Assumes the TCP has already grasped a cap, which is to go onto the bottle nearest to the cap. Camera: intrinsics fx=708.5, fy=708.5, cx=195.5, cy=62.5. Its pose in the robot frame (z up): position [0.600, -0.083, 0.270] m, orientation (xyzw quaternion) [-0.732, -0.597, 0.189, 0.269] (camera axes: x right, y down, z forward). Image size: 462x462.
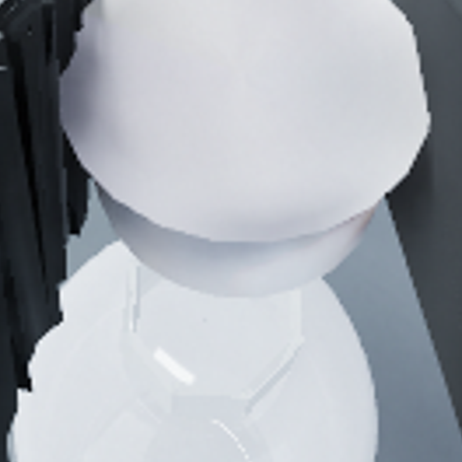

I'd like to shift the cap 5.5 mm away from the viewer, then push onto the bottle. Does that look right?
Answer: Not yet. That move goes the wrong way. Swing the cap's rear end 3 degrees to the right, pivoting on its bottom. Shift the cap 5.5 mm toward the viewer. Then slide it straight on.
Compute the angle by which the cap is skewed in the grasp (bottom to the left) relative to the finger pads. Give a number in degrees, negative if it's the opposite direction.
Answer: 0
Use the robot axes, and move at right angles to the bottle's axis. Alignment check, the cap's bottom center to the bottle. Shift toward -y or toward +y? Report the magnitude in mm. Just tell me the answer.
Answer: -y, 2.0 mm
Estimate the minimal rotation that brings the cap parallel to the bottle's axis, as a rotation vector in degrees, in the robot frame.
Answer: [-3, 0, 0]
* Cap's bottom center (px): (237, 158)
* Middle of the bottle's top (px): (213, 301)
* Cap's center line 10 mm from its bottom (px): (240, 107)
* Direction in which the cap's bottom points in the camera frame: [0.02, 0.62, 0.79]
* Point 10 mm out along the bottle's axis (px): (218, 273)
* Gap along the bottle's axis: 29.5 mm
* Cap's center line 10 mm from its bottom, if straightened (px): (246, 107)
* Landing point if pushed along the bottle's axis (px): (218, 263)
